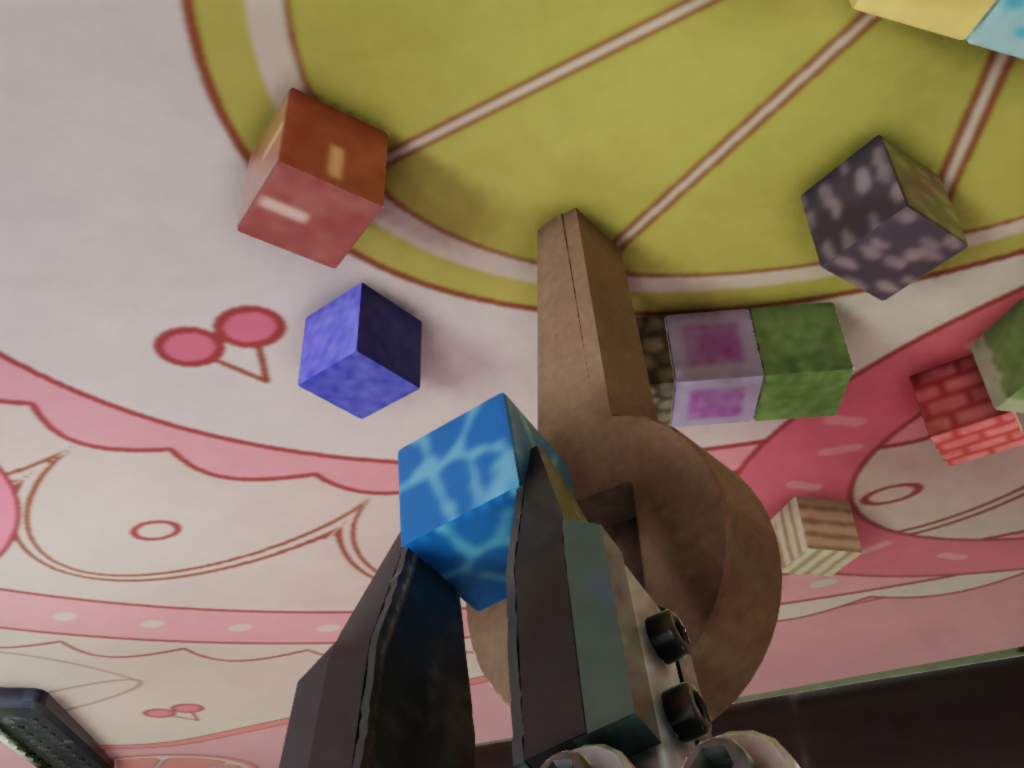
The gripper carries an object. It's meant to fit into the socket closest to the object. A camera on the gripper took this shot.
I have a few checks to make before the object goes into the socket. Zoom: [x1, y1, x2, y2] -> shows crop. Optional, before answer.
[380, 310, 790, 720]
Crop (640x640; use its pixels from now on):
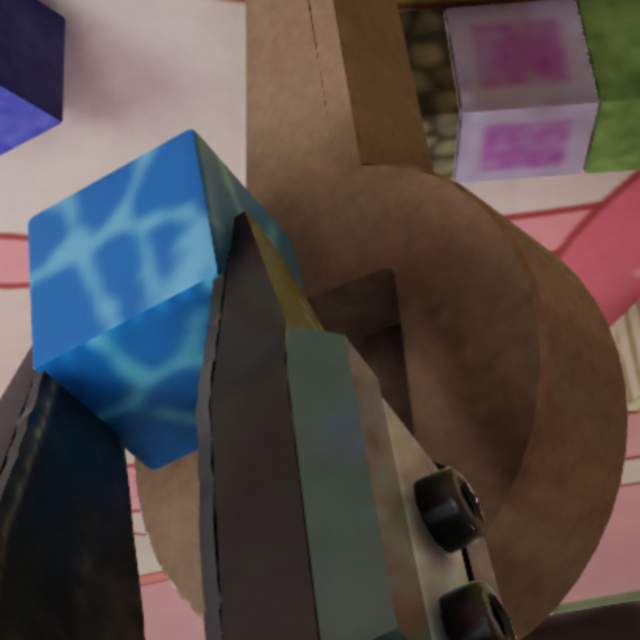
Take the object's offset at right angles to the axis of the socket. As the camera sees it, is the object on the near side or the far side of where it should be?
the far side
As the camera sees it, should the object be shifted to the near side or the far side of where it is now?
the near side
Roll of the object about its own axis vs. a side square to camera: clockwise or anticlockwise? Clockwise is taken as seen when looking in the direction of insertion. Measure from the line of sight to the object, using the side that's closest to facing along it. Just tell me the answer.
Clockwise
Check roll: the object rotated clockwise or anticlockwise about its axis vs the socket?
Anticlockwise
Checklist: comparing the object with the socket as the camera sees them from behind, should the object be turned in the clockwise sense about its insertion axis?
Yes
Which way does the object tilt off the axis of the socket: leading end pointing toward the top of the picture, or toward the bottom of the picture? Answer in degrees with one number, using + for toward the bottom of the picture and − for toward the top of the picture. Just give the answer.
13
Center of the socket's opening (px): [317, 390]
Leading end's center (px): [225, 354]
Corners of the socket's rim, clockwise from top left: [232, 328], [393, 264], [417, 462], [241, 516]
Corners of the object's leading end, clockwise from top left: [135, 323], [294, 239], [330, 389], [152, 476]
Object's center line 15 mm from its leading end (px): [143, 272]
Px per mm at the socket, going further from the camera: 7.4
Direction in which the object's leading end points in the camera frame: [0.53, 0.61, 0.59]
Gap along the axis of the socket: 11.3 mm
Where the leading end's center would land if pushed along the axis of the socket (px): [292, 387]
